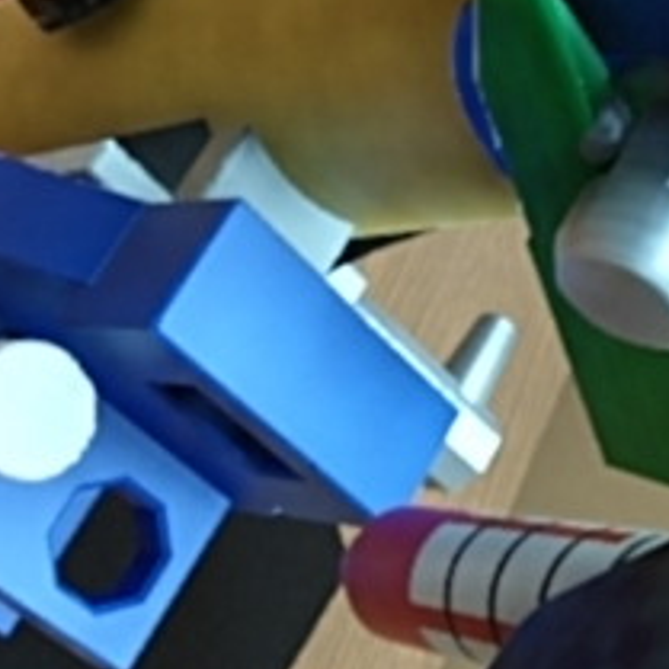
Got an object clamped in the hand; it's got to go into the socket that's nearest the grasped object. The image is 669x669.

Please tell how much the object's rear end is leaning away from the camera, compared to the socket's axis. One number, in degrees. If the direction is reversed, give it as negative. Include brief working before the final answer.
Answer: Leading end at (386, 570)
10 mm back along its center line: (460, 584)
If it were straight, that would be at (486, 588)
The difference has a component of 23.5 px toward the camera
At about 12.27 px/mm, that's 23.5 / 12.27 = 1.9 mm
Its rear end leans asin(1.9 / 10) = 11° that way, so its leading end points away from the camera
Answer: -11
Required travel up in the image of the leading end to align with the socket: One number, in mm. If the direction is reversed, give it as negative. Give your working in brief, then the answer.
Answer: Leading end at (386, 570), socket at (110, 545)
Gap along the axis ≈ 35.4 mm
Pushed straight in, it lands at (117, 522)
Its miss has a component of 23.7 px up in the image
Scale that way ≈ 12.42 px/mm
Offset = 23.7 / 12.42 = 1.9 mm
Answer: -1.9
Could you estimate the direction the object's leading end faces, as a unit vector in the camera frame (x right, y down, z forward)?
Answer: [-0.53, -0.04, 0.84]
